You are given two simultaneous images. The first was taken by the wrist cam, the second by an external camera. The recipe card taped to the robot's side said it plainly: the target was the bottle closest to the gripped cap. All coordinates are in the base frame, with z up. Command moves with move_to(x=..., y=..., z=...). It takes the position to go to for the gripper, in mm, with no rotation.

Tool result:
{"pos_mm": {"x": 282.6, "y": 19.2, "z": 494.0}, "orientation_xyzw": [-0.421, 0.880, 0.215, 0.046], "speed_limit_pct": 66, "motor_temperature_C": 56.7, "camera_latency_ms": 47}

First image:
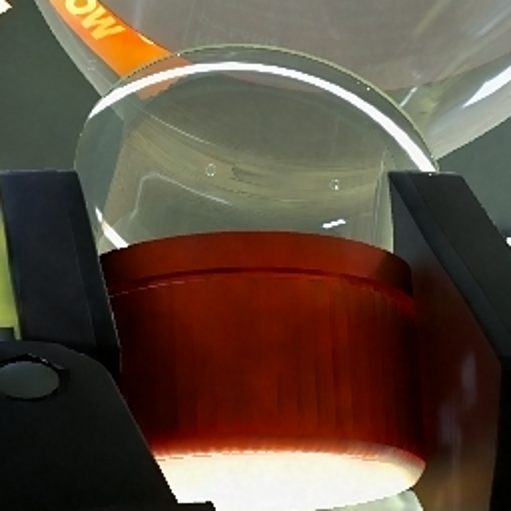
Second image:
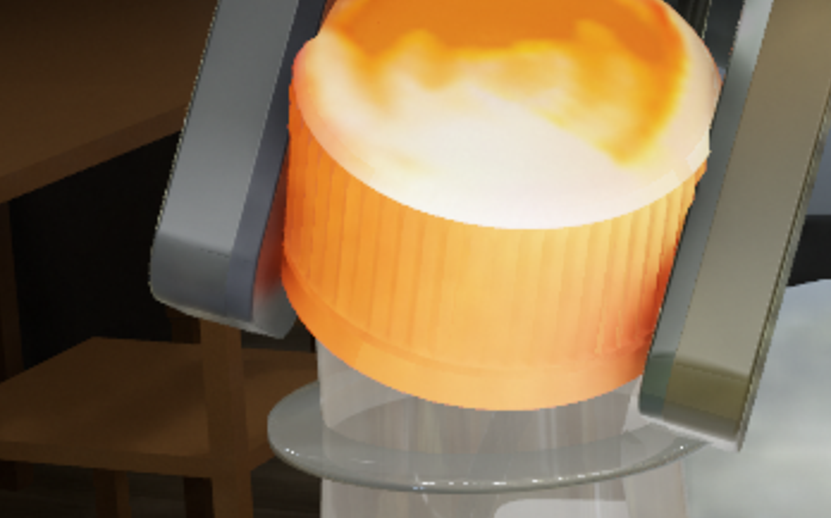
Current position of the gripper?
{"x": 282.6, "y": 19.2, "z": 494.0}

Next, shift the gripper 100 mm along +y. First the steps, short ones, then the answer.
Now at {"x": 282.6, "y": 19.2, "z": 494.0}
Move by {"x": 0.0, "y": 100.0, "z": 0.0}
x: 282.6 + 0.0 = 282.6
y: 19.2 + 100.0 = 119.2
z: 494.0 + 0.0 = 494.0
Answer: move_to(x=282.6, y=119.2, z=494.0)

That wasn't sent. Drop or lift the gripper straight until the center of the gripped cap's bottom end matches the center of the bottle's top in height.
move_to(x=282.6, y=19.2, z=483.6)
